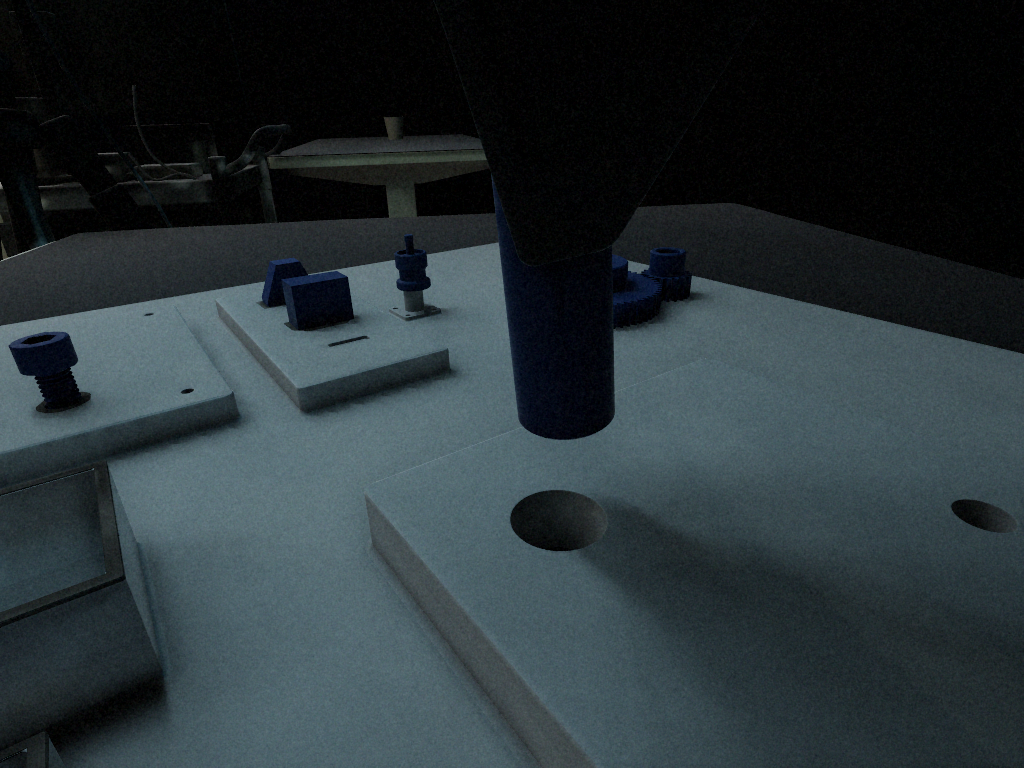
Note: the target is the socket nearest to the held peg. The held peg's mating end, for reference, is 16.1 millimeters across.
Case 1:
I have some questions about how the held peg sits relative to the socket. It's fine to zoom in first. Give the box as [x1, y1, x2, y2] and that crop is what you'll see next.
[330, 160, 750, 580]
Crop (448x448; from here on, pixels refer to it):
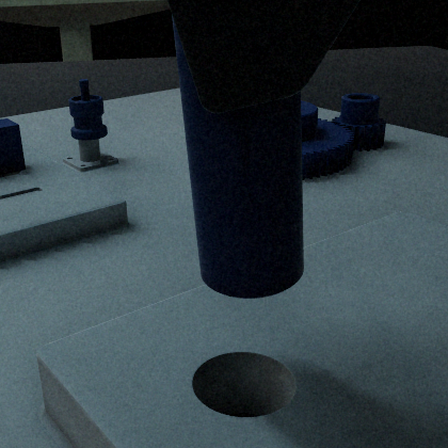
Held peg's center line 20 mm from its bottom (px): (244, 151)
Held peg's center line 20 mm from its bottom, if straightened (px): (253, 147)
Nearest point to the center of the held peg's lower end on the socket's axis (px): (245, 281)
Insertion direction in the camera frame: [0.02, 0.91, 0.42]
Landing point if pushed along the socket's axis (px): (250, 369)
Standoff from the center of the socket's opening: 18.9 mm

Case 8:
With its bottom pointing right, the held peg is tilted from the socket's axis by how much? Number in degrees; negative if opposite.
4

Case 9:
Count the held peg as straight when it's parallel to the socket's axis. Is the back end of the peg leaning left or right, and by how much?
Left, 4°
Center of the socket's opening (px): (243, 381)

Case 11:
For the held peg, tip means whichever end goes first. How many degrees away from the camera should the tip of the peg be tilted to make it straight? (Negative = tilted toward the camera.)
-4°
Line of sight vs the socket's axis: 52°

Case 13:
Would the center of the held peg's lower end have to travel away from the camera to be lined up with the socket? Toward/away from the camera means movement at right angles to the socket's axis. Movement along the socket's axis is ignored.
No

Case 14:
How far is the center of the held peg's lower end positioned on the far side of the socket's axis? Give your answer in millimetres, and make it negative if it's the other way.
3.3
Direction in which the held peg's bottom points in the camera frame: [0.10, 0.87, 0.48]
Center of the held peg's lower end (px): (251, 271)
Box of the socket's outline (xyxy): [192, 351, 295, 416]
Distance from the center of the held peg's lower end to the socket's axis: 3.4 mm
